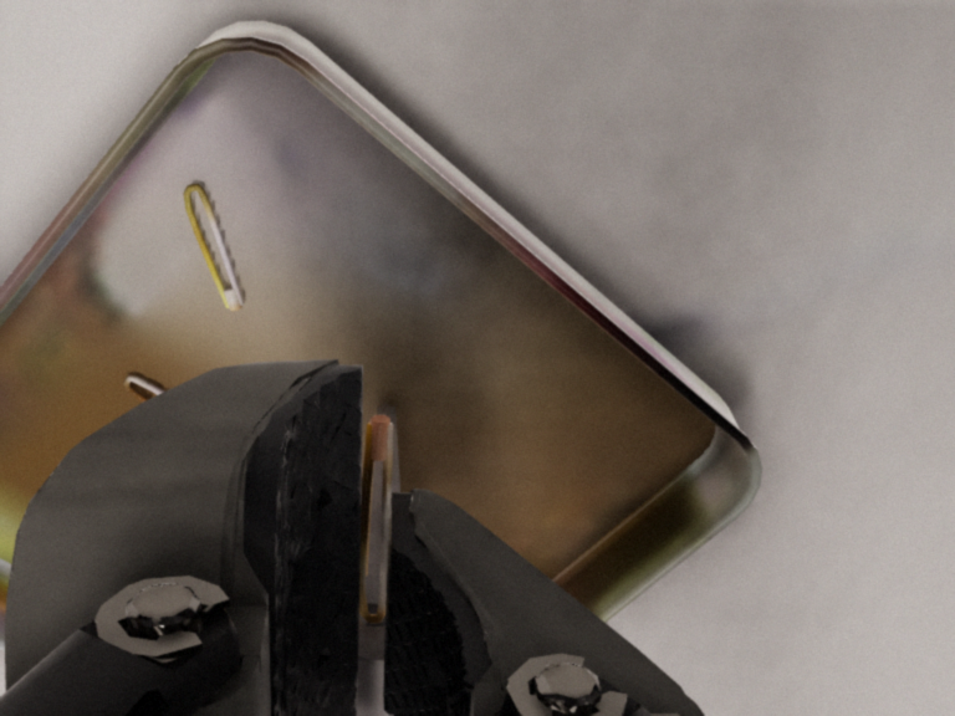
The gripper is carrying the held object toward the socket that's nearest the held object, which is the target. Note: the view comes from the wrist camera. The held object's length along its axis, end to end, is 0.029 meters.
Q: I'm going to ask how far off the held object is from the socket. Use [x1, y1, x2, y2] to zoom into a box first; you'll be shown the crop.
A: [220, 430, 490, 700]
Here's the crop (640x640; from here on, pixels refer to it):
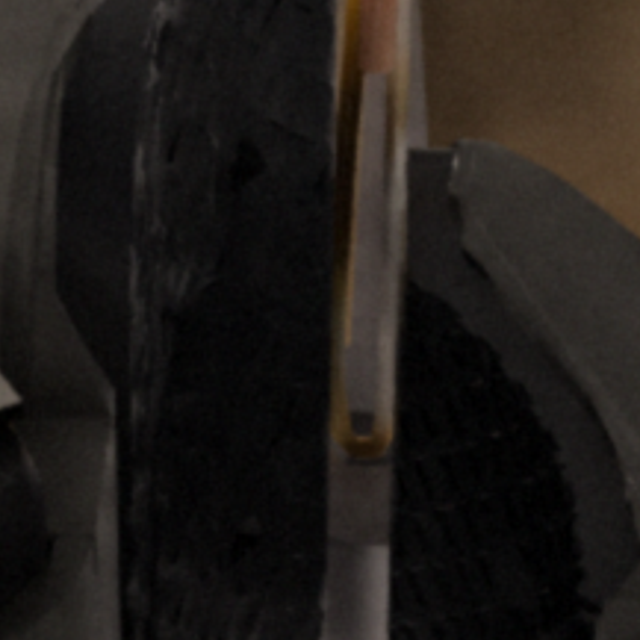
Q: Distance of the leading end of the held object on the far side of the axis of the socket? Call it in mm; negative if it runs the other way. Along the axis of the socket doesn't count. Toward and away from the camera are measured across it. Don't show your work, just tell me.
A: -1.8
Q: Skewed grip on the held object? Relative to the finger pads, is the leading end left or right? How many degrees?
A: left, 1°
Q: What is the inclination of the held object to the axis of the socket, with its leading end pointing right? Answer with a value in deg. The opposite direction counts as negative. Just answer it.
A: 1
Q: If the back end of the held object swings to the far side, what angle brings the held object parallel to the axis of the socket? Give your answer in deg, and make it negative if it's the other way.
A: -8
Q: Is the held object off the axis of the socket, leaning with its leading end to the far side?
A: no
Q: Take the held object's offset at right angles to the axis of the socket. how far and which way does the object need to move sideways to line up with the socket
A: 1.8 mm right
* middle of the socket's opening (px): (395, 438)
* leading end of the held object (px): (360, 458)
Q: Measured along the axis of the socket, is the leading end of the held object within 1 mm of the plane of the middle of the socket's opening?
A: yes
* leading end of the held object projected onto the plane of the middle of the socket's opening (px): (360, 460)
